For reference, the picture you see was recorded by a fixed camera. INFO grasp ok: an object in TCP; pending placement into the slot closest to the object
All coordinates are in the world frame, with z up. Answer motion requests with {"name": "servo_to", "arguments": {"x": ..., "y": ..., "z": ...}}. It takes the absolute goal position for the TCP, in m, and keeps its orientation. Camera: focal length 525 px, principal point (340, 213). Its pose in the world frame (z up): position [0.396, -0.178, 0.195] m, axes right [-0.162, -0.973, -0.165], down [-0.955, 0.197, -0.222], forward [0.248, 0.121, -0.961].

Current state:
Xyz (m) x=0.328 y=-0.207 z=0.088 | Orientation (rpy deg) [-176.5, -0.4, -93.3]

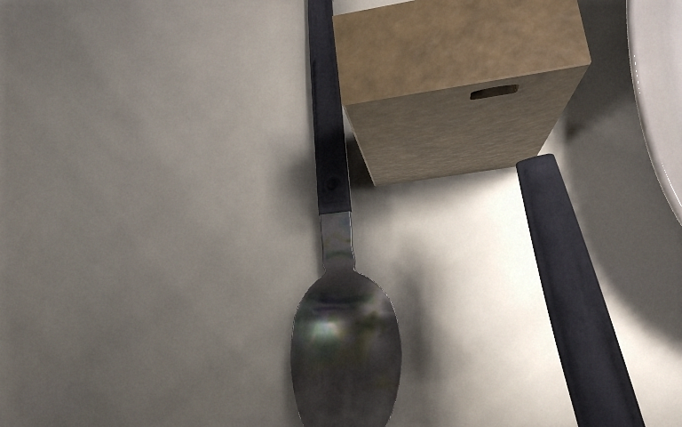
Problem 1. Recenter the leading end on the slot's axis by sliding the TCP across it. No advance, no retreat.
{"name": "servo_to", "arguments": {"x": 0.328, "y": -0.201, "z": 0.089}}

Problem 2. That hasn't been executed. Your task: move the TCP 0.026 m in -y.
{"name": "servo_to", "arguments": {"x": 0.328, "y": -0.233, "z": 0.088}}
